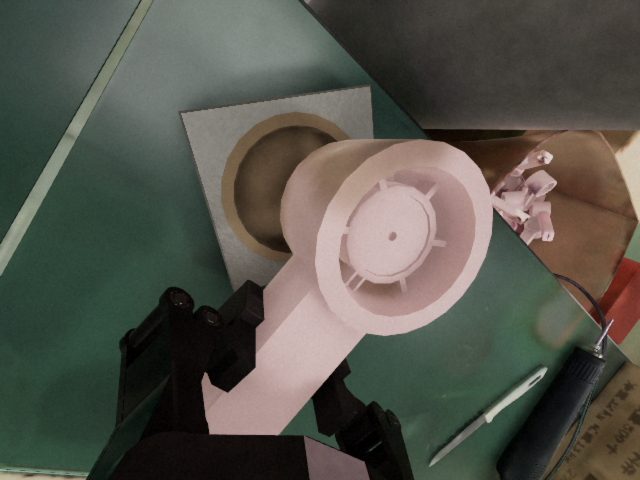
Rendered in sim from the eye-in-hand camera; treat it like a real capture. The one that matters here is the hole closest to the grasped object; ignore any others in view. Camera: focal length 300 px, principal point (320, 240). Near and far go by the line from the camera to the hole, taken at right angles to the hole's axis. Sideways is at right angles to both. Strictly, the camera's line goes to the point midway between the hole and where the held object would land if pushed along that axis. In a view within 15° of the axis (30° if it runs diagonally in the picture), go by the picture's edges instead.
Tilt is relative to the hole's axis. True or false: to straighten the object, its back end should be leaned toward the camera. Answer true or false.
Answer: false
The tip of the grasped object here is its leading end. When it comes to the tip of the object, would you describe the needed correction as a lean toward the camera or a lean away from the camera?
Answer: Toward
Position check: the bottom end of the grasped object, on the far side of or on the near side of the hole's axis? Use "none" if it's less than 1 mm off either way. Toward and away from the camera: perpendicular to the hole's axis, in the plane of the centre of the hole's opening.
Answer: Far side
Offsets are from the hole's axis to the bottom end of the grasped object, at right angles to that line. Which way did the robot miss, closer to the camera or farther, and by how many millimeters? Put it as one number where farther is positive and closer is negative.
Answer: +11.9 mm
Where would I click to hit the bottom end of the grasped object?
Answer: (347, 211)
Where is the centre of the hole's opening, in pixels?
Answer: (299, 193)
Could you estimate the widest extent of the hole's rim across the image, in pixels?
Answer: 130 px
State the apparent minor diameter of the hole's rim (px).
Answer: 121 px
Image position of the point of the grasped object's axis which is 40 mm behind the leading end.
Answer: (397, 239)
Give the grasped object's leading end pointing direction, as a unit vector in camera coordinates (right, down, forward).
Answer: [-0.32, -0.30, 0.90]
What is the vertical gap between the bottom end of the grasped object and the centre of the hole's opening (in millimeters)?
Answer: 30.0 mm
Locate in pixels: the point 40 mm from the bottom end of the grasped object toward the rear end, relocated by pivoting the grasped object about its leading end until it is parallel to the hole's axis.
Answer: (402, 241)
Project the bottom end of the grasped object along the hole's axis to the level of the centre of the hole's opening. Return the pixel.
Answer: (321, 197)
